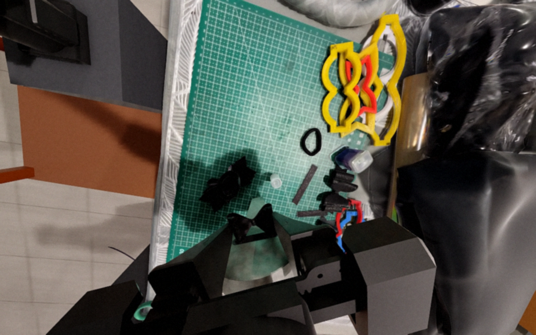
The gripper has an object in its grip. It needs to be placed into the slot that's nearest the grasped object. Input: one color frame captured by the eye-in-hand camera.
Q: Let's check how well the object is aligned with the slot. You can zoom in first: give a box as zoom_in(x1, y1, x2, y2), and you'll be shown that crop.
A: zoom_in(210, 170, 310, 270)
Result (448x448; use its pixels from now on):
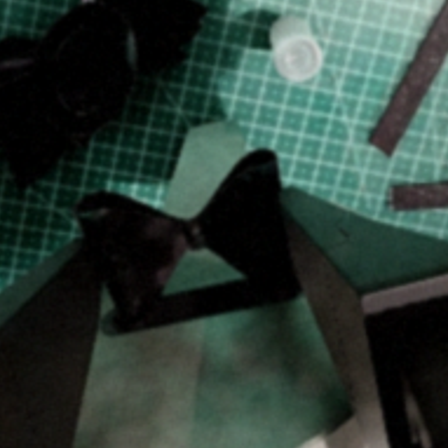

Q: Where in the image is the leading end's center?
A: [207, 296]

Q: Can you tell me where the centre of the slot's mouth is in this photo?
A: [209, 301]

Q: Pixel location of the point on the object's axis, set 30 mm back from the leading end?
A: [179, 193]

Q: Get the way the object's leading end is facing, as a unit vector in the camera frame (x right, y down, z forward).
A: [0.20, 0.93, 0.30]

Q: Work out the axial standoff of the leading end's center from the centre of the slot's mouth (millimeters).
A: 2 mm

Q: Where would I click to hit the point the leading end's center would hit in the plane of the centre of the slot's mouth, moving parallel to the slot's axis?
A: [208, 301]

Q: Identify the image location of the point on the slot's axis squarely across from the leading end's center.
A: [207, 296]

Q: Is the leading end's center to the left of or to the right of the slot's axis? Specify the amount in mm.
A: 0 mm

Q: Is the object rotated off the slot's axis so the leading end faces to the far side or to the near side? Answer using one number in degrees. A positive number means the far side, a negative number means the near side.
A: 4

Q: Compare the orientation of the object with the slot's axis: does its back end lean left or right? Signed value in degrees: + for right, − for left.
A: -1
